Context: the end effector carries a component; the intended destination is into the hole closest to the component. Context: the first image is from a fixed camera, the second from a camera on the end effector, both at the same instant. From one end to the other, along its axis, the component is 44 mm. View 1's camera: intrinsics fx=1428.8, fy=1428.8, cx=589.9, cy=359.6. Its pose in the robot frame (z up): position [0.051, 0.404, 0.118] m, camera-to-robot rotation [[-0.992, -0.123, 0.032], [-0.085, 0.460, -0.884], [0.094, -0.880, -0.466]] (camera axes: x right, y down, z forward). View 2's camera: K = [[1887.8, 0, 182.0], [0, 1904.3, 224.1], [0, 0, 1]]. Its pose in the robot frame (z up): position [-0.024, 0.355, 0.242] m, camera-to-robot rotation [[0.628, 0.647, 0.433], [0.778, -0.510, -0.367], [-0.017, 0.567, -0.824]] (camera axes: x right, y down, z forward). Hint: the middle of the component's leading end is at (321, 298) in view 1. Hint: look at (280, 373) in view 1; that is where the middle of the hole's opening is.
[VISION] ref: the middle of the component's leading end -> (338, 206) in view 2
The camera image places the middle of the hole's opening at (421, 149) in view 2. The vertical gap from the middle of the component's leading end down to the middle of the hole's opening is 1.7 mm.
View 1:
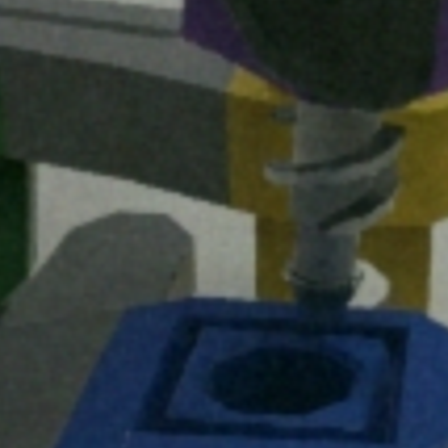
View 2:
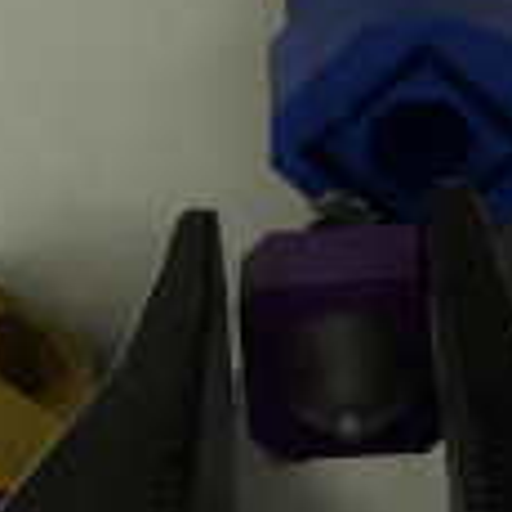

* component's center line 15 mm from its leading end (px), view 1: (335, 144)
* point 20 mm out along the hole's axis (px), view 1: (278, 146)
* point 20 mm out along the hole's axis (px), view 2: (438, 252)
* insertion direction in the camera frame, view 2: [0.02, -0.57, 0.82]
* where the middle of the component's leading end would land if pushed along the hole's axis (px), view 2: (338, 197)
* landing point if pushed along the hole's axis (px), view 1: (321, 315)
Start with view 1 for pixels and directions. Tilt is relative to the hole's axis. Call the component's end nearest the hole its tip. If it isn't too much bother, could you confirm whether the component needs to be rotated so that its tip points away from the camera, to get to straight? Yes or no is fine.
No
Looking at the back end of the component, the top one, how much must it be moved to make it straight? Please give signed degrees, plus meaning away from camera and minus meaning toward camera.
+3°
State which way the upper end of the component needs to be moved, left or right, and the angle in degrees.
Left, 4 degrees
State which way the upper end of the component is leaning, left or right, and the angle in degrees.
Right, 4 degrees
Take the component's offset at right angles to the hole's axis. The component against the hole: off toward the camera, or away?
away
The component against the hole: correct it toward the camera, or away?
toward the camera
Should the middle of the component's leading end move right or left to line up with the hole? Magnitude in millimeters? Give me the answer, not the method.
left, 3.5 mm
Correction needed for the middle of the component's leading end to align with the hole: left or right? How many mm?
left, 3.5 mm
